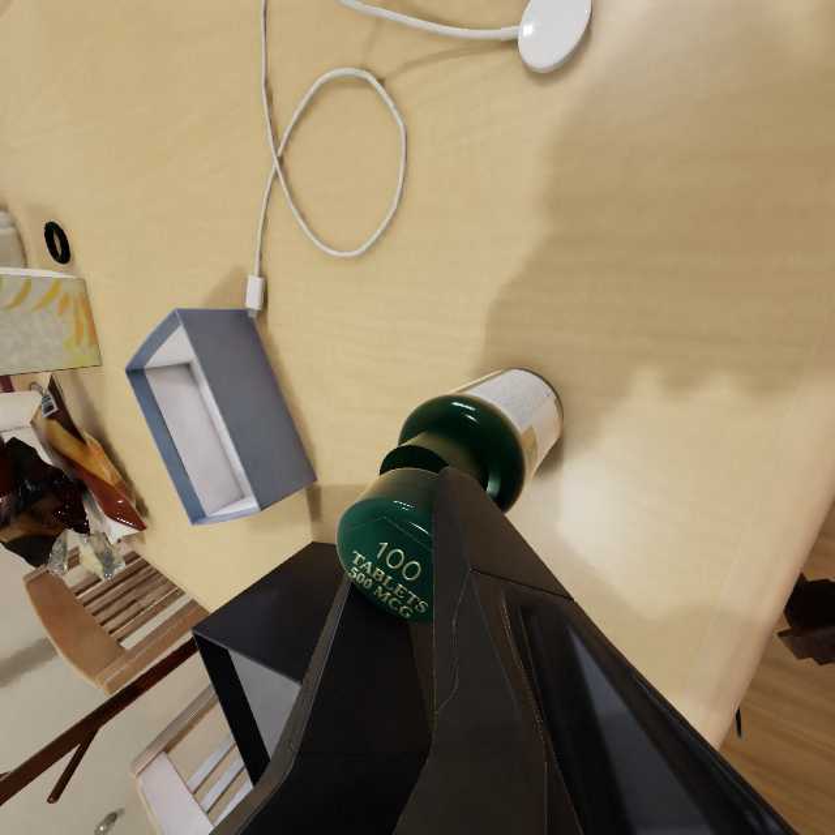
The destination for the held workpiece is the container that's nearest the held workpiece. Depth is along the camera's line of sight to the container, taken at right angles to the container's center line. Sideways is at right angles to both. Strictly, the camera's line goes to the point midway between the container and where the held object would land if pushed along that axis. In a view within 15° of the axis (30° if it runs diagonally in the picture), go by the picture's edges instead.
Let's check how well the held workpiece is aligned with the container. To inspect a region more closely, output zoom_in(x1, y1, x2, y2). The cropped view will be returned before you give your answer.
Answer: zoom_in(310, 400, 530, 620)
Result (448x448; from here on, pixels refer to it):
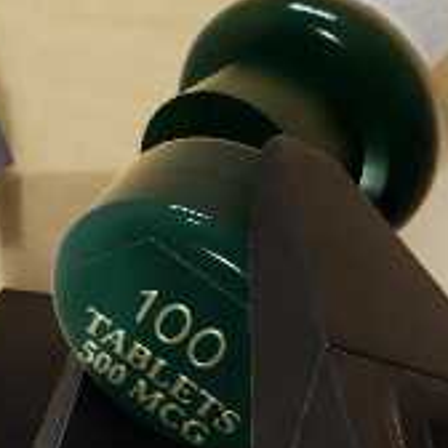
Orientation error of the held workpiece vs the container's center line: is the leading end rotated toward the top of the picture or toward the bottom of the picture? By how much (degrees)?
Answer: 11° up
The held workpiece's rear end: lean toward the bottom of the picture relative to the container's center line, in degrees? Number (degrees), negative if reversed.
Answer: 11
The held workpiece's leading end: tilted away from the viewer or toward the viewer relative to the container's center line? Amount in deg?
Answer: 1° away
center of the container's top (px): (221, 187)
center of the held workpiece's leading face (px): (230, 253)
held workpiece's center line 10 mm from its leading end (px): (203, 300)
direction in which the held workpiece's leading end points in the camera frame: [0.38, -0.37, 0.85]
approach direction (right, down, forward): [0.52, -0.25, 0.82]
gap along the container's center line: 4.2 mm
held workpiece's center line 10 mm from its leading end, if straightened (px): (192, 290)
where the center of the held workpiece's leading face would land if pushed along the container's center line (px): (244, 239)
